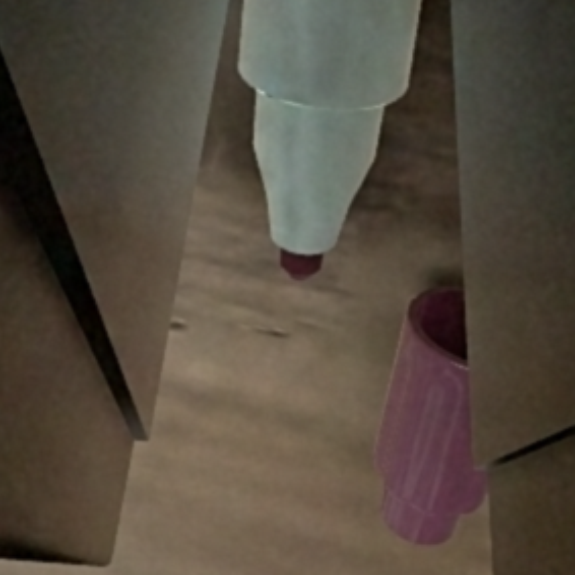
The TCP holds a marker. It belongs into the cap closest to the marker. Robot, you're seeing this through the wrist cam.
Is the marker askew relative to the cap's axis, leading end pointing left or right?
right
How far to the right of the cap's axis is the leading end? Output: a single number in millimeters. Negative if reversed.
-21.1
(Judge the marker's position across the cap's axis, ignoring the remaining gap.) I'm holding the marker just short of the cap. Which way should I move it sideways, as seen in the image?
Right.
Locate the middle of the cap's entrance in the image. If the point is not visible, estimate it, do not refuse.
(477, 326)
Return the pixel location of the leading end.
(299, 274)
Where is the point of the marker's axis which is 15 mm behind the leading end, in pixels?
(313, 156)
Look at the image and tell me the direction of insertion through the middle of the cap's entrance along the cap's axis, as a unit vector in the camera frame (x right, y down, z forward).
[-0.17, 0.86, 0.48]
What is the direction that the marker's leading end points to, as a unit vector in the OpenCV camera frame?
[-0.10, 0.87, 0.48]
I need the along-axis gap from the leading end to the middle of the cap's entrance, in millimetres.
3.5
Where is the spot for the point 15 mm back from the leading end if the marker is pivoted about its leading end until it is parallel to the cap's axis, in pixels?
(323, 158)
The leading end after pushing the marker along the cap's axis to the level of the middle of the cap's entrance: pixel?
(294, 299)
